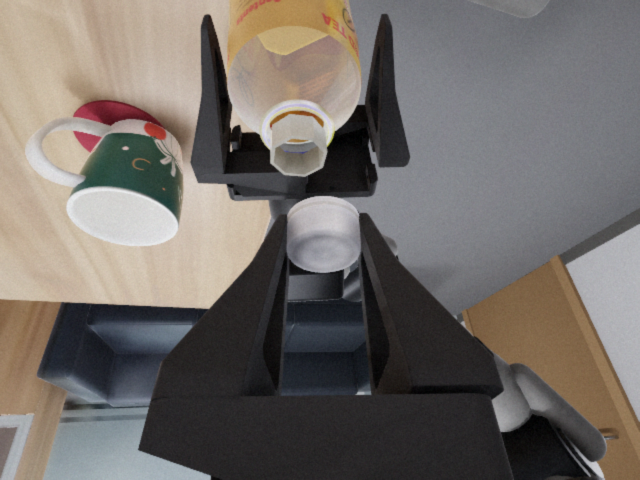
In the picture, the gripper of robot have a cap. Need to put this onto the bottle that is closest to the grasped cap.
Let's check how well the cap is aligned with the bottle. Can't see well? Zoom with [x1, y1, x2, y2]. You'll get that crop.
[200, 100, 400, 300]
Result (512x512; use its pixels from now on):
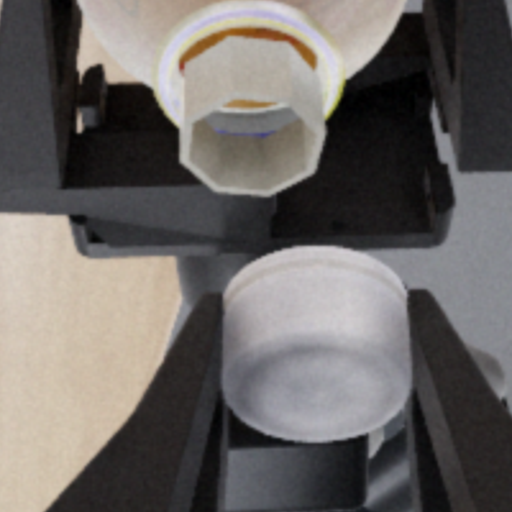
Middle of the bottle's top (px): [252, 147]
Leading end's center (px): [315, 312]
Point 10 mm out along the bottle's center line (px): [254, 195]
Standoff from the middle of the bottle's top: 23.3 mm
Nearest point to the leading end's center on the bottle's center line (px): [257, 264]
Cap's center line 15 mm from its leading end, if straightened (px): [322, 394]

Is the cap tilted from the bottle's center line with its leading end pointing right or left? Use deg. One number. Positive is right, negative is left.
3

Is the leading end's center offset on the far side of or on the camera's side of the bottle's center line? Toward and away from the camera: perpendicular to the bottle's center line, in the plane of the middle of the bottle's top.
Far side

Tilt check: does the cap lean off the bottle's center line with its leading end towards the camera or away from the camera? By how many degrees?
Away, 7°
